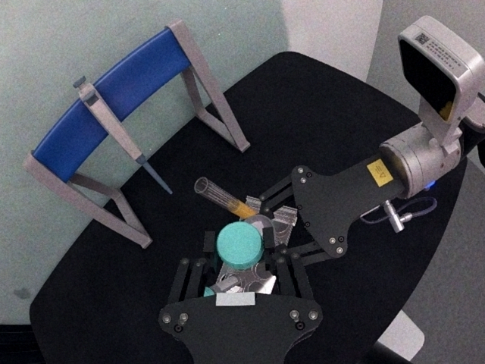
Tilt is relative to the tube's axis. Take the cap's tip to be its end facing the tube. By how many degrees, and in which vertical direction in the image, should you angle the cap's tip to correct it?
6.4° up
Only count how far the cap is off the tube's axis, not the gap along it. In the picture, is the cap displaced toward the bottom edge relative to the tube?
Yes
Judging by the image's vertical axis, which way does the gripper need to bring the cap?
Up
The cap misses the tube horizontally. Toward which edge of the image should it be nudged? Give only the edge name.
right
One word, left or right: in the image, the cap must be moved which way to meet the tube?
right
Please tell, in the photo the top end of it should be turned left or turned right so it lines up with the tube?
left
